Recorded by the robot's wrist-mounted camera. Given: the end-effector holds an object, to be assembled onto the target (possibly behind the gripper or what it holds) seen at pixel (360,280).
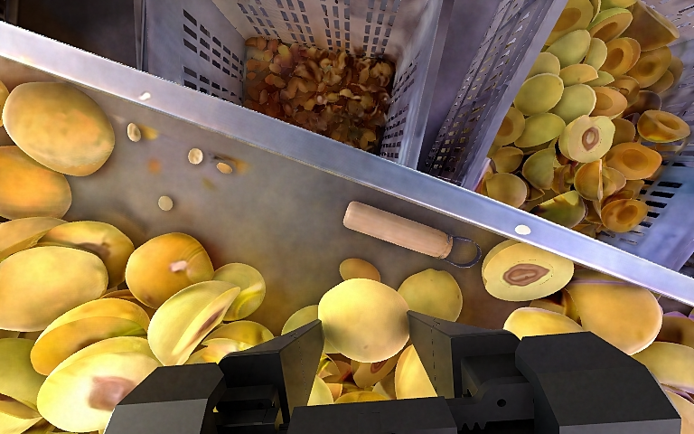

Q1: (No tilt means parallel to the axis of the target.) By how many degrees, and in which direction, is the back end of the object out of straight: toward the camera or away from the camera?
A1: 2.8°, away from the camera
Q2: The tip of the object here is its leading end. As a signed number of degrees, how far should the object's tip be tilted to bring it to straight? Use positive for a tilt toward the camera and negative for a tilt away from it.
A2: -2.8°
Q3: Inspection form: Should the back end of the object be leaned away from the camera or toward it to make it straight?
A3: The back end should be leaned 2.8° toward the camera.
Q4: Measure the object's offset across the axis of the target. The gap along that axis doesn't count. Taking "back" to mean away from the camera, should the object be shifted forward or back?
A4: forward
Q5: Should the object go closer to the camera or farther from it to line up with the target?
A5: Closer
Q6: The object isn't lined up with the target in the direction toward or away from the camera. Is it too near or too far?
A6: Too far
